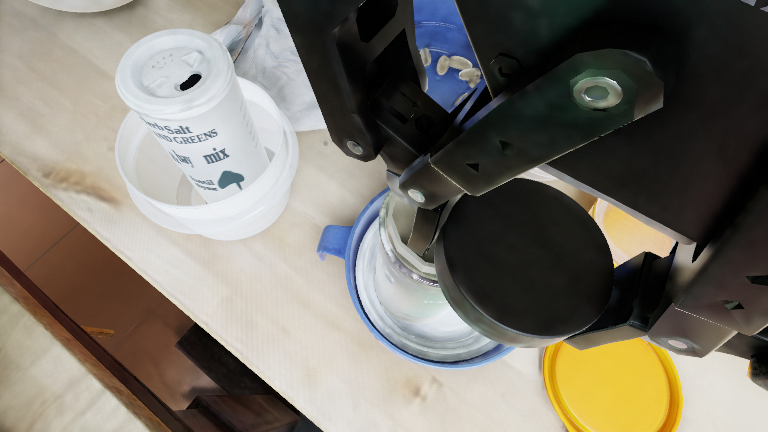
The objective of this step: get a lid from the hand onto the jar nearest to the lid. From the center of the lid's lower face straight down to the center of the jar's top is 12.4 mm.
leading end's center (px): (513, 265)
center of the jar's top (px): (449, 212)
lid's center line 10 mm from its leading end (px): (526, 252)
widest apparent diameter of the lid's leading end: 169 px
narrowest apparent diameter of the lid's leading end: 139 px
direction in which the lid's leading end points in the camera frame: [-0.09, 0.47, 0.88]
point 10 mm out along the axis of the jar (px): (454, 200)
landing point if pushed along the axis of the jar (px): (501, 275)
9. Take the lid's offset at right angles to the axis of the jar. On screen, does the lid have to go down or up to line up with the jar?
Up
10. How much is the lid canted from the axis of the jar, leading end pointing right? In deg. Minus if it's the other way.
-2.8
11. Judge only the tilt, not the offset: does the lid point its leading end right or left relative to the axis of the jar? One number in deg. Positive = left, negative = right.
+2.8
